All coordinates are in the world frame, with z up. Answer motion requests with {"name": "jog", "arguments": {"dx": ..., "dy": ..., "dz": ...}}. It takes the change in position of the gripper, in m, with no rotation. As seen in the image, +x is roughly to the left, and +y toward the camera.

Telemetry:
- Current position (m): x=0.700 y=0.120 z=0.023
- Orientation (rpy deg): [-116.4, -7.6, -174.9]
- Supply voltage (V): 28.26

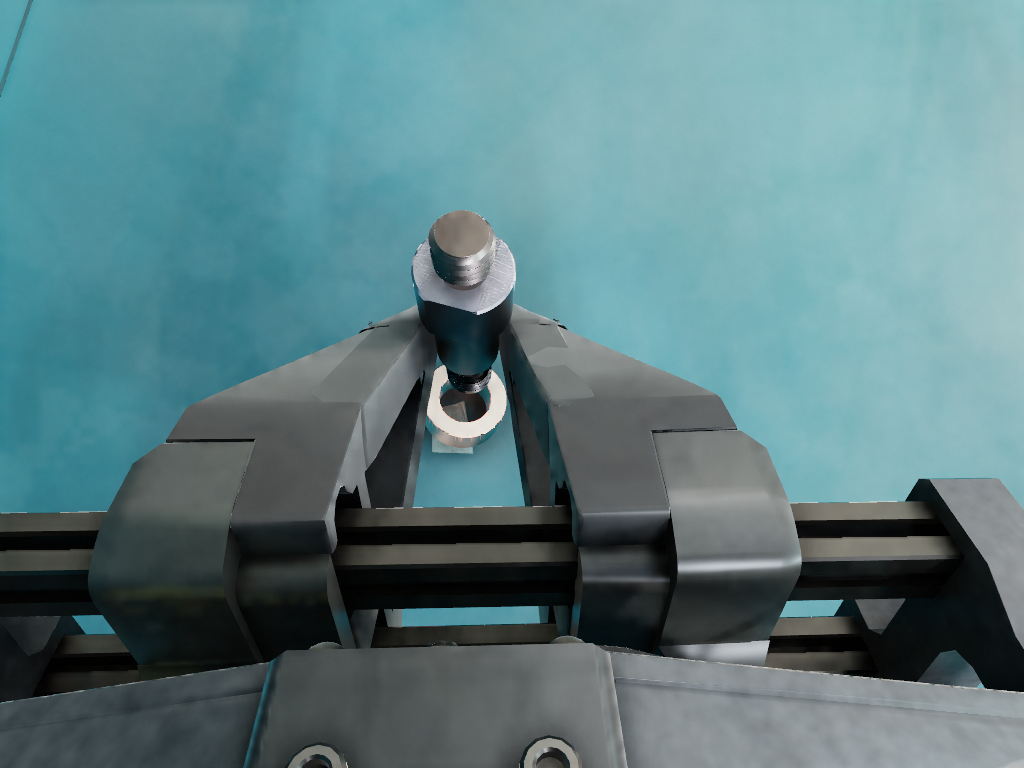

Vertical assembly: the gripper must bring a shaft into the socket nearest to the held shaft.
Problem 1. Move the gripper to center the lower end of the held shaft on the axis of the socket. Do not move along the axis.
{"name": "jog", "arguments": {"dx": -0.001, "dy": -0.002, "dz": 0.000}}
